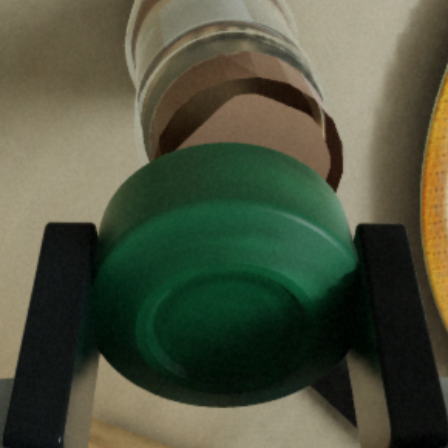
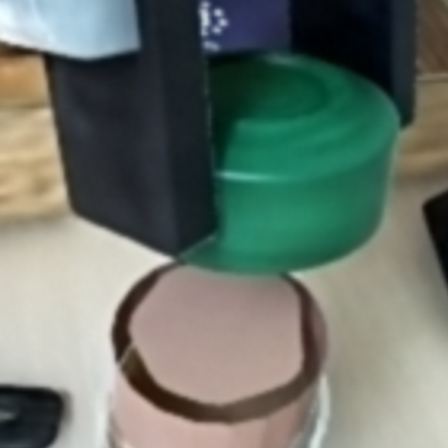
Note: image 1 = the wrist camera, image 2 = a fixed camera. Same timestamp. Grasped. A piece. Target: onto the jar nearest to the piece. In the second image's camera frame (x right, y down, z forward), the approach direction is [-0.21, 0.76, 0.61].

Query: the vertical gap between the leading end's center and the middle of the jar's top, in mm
23.1 mm

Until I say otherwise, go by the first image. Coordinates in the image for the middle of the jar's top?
(251,172)

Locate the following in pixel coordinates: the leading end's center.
(224,246)

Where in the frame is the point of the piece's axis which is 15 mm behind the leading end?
(226,311)

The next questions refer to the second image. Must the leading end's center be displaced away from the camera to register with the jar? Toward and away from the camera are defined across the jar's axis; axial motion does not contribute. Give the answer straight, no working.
no

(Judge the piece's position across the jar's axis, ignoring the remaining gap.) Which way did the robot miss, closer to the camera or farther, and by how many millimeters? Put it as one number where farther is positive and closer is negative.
+7.0 mm

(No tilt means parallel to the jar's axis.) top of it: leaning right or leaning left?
left

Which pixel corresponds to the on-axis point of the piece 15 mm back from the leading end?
(260,110)

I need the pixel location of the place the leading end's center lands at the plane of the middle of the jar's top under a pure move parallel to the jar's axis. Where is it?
(241,294)

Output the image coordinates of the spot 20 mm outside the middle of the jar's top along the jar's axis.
(233,240)

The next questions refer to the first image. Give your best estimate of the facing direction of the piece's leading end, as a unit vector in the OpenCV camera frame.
[-0.05, -0.59, 0.81]

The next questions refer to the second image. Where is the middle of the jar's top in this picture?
(222,325)

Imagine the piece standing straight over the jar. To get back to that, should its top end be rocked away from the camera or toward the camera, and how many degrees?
Toward the camera, 10 degrees.

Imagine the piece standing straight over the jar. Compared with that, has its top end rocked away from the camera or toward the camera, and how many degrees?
Away from the camera, 10 degrees.

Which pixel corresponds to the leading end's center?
(257,196)

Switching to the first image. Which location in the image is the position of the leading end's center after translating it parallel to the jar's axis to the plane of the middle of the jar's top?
(213,185)
